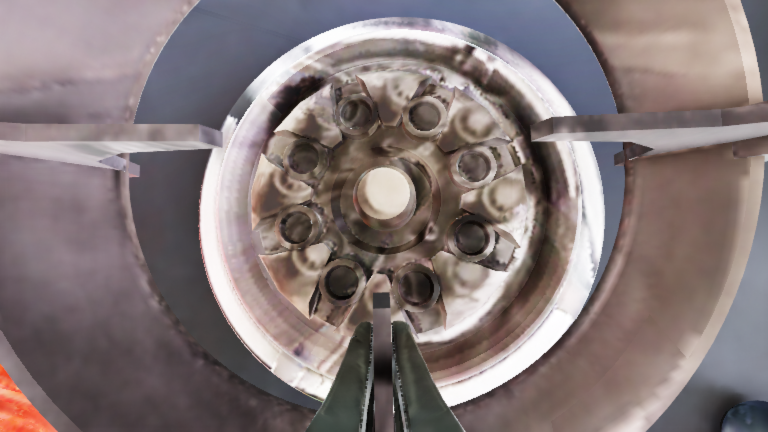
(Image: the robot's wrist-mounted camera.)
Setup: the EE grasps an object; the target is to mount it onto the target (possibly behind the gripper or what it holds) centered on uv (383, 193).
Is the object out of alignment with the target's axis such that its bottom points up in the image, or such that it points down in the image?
up

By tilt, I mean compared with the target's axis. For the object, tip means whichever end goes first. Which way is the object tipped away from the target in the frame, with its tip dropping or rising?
rising

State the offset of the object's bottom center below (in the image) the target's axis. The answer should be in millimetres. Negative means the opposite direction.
-7.7

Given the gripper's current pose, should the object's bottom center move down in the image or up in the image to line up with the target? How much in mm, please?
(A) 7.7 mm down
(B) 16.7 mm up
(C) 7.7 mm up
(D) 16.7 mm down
A

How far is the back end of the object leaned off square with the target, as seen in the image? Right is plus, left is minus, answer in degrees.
4°

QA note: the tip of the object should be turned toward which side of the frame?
Right

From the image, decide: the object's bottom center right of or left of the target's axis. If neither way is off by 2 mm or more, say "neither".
neither
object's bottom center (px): (378, 166)
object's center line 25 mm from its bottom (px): (378, 151)
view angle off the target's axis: 13 degrees
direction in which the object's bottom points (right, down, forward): [-0.01, 0.05, 1.00]

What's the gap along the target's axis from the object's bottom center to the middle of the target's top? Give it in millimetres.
Unclear when looking along the axis: probably 12 to 28 mm. A look from the side would settle it.
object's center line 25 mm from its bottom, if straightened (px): (372, 145)
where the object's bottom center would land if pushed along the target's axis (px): (381, 178)
